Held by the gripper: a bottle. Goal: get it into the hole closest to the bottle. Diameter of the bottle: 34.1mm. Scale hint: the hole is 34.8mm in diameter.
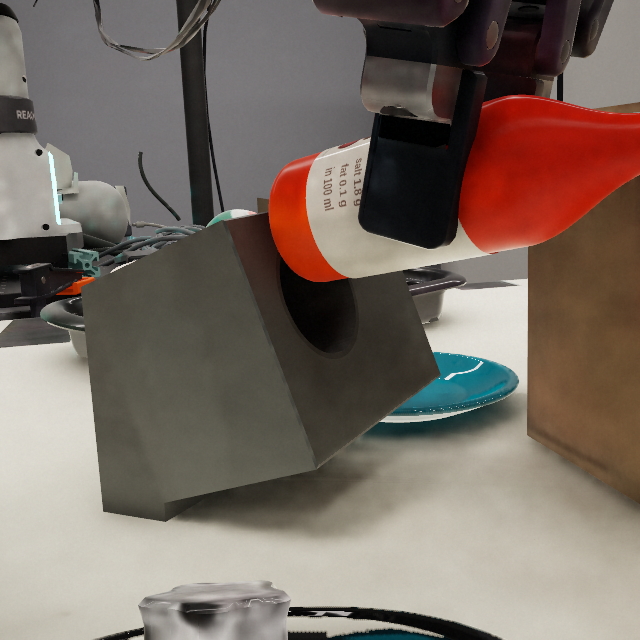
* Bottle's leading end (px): [303, 223]
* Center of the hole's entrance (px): [319, 293]
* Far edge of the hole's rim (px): [348, 279]
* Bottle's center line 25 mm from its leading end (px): [380, 205]
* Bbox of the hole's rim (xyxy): [279, 234, 355, 353]
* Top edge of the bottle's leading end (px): [288, 165]
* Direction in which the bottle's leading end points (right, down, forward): [-0.79, 0.11, 0.61]
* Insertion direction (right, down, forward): [-0.79, 0.28, 0.54]
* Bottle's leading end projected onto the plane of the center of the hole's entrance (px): [287, 230]
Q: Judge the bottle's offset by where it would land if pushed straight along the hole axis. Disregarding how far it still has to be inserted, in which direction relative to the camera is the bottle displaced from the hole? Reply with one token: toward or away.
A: toward
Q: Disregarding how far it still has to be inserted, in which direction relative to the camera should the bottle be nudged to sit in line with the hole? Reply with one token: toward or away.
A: away
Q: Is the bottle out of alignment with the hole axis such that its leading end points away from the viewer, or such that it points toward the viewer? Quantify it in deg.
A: Away, 6 degrees
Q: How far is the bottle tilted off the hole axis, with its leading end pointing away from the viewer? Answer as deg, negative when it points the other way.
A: 6
